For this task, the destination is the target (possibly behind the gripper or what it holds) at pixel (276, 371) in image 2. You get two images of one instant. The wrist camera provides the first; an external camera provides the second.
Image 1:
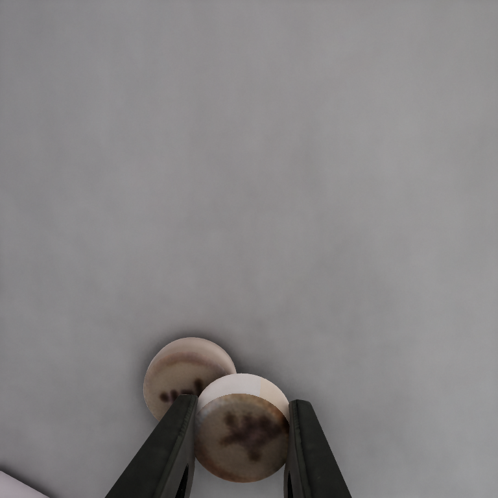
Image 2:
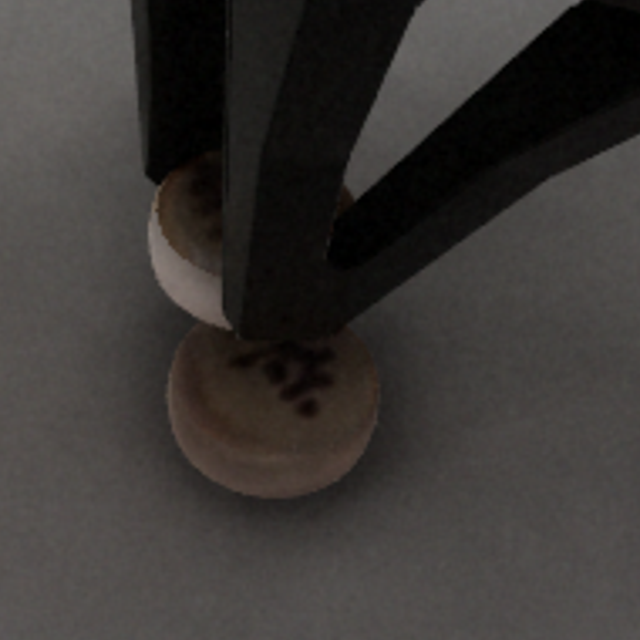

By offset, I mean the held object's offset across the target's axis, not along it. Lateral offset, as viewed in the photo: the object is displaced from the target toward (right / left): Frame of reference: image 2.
Left
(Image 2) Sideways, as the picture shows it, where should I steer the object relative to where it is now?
Further right
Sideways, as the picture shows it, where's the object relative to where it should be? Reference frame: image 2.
Too far left
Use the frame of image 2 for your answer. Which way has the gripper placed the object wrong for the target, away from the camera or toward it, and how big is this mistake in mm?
Away from the camera, 15.3 mm.
